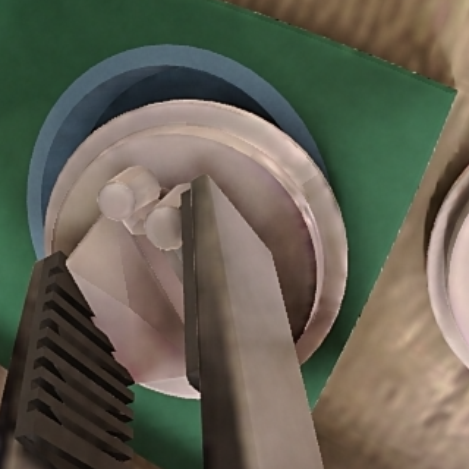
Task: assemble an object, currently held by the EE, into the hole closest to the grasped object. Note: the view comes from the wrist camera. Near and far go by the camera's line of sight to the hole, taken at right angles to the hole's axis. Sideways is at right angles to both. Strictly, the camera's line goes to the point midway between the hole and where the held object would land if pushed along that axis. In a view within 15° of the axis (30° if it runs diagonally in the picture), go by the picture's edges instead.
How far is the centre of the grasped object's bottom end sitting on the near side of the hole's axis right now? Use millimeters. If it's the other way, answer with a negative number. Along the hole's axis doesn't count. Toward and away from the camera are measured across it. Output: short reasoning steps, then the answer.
Leading end at (191, 254), hole at (163, 220)
Gap along the axis ≈ 9.7 mm
Pushed straight in, it lands at (208, 244)
Its miss has a component of 29.6 px to the near side
Scale that way ≈ 3.77 px/mm
Offset = 29.6 / 3.77 = 7.9 mm
Final answer: 7.9

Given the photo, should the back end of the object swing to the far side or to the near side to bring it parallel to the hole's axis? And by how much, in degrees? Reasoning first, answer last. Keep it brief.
Leading end at (191, 254)
20 mm back along its center line: (165, 286)
If it were straight, that would be at (148, 279)
The difference has a component of 11.6 px to the near side
At about 4.44 px/mm, that's 11.6 / 4.44 = 2.6 mm
Its back end leans asin(2.6 / 20) = 7° that way, so its leading end points to the far side
Final answer: far side, 7 degrees

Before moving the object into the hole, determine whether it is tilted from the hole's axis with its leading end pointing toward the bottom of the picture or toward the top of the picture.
up

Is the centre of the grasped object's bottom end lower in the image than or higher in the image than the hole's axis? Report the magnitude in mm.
lower, 10.0 mm
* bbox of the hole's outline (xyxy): [40, 65, 313, 362]
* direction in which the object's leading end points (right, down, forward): [0.24, -0.20, 0.95]
